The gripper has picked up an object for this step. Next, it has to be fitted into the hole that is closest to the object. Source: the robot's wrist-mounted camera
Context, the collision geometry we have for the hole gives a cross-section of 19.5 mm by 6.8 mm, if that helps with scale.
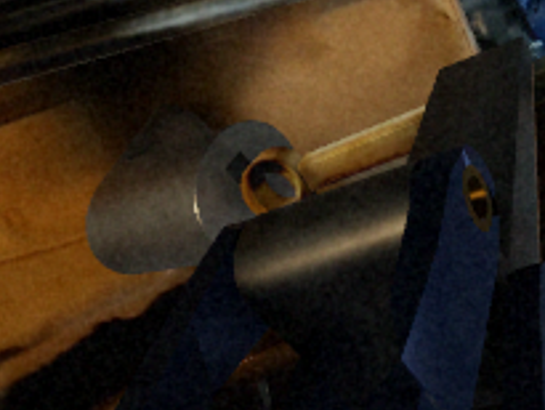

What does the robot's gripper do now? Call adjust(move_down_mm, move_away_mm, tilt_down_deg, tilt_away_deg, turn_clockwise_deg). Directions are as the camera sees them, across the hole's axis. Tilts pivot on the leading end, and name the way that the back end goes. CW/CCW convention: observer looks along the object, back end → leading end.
adjust(-3.0, 5.9, 6, -9, -9)

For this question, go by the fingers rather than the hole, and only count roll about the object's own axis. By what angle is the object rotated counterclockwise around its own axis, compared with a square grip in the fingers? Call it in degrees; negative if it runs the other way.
-10

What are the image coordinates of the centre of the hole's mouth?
x=253, y=184

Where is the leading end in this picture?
x=252, y=196

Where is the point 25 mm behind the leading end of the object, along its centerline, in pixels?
x=327, y=166

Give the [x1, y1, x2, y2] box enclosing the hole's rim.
[225, 150, 280, 218]

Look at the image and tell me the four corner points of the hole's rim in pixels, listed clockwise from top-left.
x=240, y=150, x=280, y=198, x=267, y=218, x=225, y=169

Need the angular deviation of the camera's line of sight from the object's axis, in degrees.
47

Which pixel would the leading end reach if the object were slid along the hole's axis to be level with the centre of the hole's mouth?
x=237, y=200

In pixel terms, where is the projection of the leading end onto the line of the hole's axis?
x=269, y=180

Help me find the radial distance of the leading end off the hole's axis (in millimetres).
6.6
